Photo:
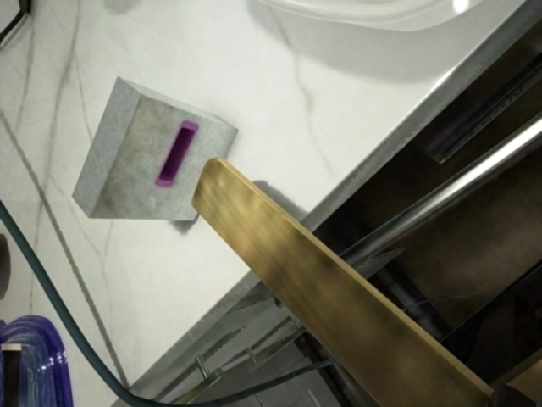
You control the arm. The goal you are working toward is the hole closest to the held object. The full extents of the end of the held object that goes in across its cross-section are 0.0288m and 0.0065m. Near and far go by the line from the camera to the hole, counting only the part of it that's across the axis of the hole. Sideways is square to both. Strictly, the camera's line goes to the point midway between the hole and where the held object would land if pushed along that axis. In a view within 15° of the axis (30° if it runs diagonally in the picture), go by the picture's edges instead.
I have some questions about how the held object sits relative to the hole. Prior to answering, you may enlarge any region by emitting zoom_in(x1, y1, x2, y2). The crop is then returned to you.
zoom_in(130, 80, 380, 330)
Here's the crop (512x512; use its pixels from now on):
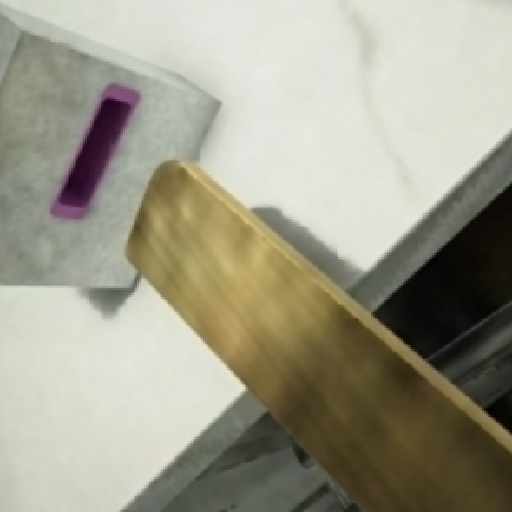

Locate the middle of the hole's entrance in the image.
(94, 154)

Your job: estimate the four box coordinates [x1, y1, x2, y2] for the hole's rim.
[56, 96, 133, 207]

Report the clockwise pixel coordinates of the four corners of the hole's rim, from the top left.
(105, 96), (133, 104), (85, 207), (56, 203)

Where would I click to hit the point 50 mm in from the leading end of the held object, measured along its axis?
(255, 306)

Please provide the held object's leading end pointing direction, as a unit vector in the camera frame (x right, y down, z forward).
[-0.55, -0.47, 0.69]

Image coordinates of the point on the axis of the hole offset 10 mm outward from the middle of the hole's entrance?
(116, 172)

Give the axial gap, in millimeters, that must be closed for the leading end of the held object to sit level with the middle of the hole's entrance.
27.1 mm

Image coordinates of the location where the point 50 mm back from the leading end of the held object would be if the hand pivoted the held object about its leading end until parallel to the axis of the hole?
(291, 318)

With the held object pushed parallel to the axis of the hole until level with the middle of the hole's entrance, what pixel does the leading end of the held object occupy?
(89, 150)

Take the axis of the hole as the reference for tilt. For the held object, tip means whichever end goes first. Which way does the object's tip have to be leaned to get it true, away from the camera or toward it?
Toward

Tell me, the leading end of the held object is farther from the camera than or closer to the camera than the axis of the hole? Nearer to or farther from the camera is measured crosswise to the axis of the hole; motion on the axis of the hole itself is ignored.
closer

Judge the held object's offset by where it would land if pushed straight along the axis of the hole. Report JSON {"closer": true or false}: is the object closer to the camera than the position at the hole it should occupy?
{"closer": true}
